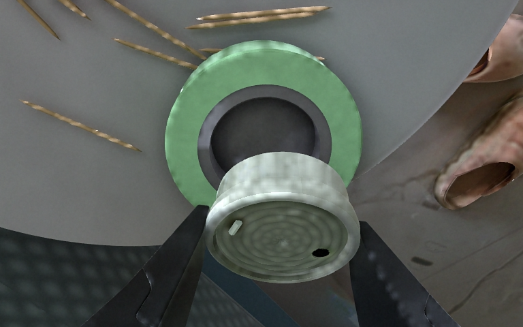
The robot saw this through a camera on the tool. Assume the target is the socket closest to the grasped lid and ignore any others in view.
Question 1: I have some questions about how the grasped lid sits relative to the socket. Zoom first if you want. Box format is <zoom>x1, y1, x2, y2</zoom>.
<zoom>150, 40, 390, 280</zoom>
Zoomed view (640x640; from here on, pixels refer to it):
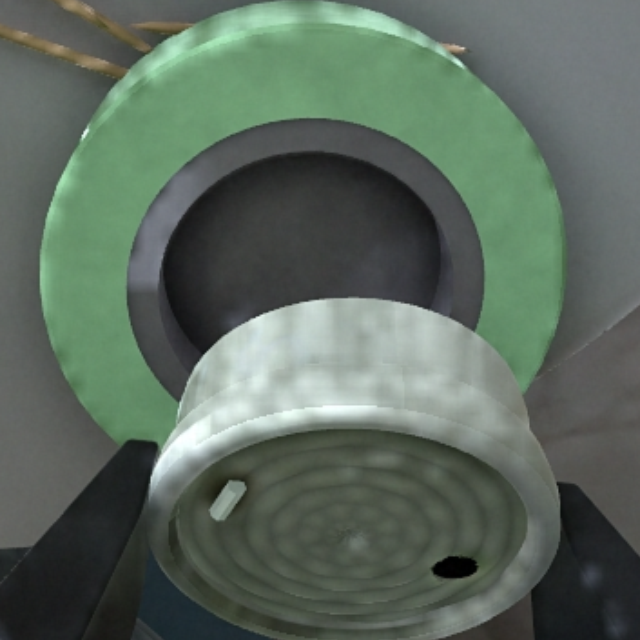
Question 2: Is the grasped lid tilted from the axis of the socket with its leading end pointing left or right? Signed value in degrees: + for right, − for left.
8
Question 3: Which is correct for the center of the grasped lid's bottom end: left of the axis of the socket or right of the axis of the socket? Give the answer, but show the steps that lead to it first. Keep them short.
Leading end at (351,424), socket at (307,296)
Gap along the axis ≈ 41.8 mm
Pushed straight in, it lands at (325,298)
Its miss has a component of 17.6 px right
Scale that way ≈ 5.7 px/mm
Offset = 17.6 / 5.7 = 3.1 mm
Final answer: Right
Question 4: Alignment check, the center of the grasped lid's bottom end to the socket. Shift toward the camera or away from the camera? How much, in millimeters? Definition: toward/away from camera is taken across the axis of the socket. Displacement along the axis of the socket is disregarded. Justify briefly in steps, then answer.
Leading end at (351,424), socket at (307,296)
Gap along the axis ≈ 41.8 mm
Pushed straight in, it lands at (325,298)
Its miss has a component of 5.7 px away from the camera
Scale that way ≈ 5.2 px/mm
Offset = 5.7 / 5.2 = 1.1 mm
Final answer: Toward, 1.1 mm
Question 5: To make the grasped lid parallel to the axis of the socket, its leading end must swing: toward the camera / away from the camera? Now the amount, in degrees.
Away, 16°
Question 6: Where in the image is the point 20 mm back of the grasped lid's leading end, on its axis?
(350,548)
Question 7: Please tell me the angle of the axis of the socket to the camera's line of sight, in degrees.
25°
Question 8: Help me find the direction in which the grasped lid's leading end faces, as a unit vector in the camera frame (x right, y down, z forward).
[0.04, -0.69, 0.72]
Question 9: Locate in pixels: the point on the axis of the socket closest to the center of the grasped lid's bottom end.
(327,421)
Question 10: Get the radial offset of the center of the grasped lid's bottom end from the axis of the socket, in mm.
3.3 mm
